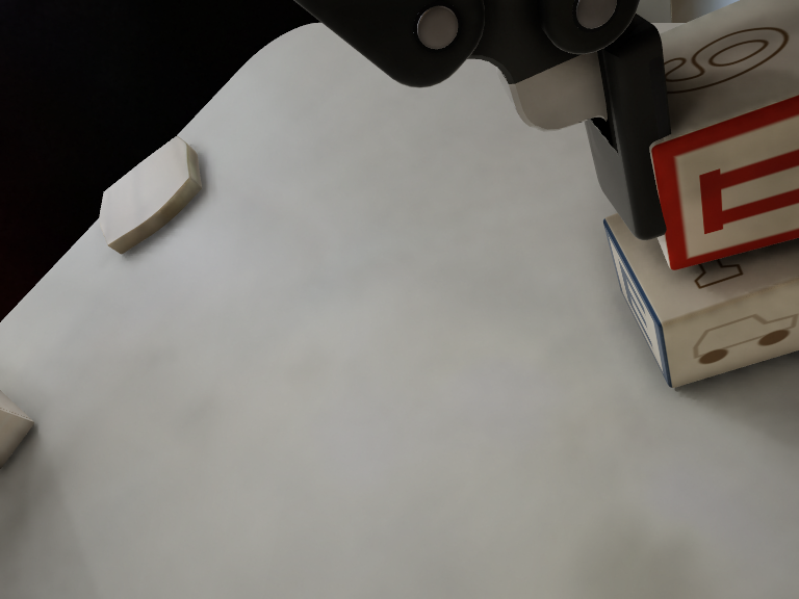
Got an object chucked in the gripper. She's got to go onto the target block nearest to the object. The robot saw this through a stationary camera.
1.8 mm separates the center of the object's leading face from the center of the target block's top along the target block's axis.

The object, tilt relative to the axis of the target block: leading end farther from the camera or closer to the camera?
closer
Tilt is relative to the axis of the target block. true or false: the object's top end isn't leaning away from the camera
false
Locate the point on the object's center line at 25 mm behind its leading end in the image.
[728, 83]
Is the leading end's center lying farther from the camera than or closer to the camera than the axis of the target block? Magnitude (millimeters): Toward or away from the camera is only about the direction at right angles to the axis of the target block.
farther, 8.6 mm
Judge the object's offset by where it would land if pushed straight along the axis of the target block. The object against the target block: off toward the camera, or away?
away
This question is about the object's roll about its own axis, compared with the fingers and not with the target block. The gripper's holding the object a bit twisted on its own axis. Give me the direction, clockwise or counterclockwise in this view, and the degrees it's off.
Clockwise, 8°
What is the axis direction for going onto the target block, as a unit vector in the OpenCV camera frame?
[0.45, 0.52, 0.73]
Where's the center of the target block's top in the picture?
[705, 237]
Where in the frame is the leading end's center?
[731, 195]
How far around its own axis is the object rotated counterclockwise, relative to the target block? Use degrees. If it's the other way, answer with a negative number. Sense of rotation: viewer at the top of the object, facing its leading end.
-7
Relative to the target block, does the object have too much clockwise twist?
Yes.
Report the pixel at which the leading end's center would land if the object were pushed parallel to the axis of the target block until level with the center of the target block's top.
[731, 201]
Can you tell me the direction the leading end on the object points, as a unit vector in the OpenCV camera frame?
[0.45, 0.58, 0.67]
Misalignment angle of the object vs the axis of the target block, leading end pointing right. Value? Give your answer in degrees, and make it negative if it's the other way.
2
